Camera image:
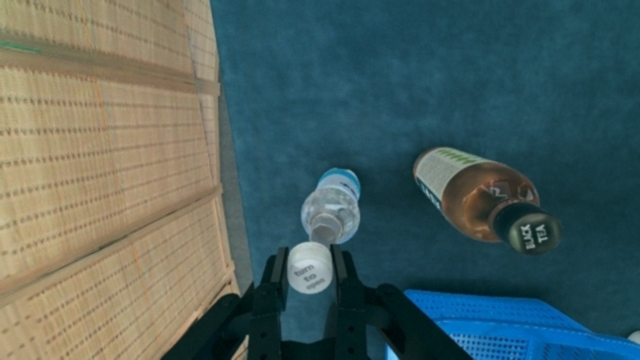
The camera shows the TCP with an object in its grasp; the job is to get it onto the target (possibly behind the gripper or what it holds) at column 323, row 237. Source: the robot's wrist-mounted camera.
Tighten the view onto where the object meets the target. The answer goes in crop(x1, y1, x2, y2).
crop(260, 210, 360, 310)
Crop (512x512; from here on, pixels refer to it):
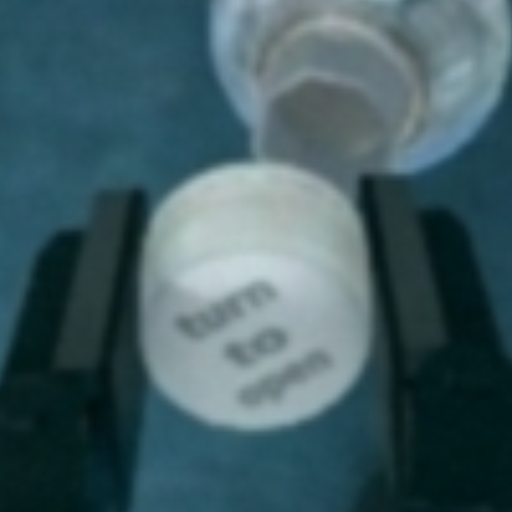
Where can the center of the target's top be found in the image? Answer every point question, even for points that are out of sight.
[325, 138]
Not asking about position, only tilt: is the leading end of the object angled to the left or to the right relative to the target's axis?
left
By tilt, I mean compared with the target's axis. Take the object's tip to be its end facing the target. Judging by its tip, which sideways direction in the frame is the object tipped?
Left
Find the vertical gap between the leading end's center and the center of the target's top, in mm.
34.1 mm
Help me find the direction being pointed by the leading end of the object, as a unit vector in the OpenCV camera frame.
[-0.04, -0.35, 0.93]
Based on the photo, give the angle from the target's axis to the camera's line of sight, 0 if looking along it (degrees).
30°
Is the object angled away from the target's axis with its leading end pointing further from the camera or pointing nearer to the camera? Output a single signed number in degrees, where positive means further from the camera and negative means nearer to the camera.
-2
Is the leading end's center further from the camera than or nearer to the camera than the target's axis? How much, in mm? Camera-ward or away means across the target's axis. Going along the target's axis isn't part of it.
further, 1.3 mm
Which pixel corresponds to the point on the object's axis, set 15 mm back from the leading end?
[256, 334]
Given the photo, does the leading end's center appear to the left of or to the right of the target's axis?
left
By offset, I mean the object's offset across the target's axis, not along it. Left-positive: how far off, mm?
4.1 mm
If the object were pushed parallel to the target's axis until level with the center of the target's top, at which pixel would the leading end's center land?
[299, 136]
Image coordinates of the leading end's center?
[256, 255]
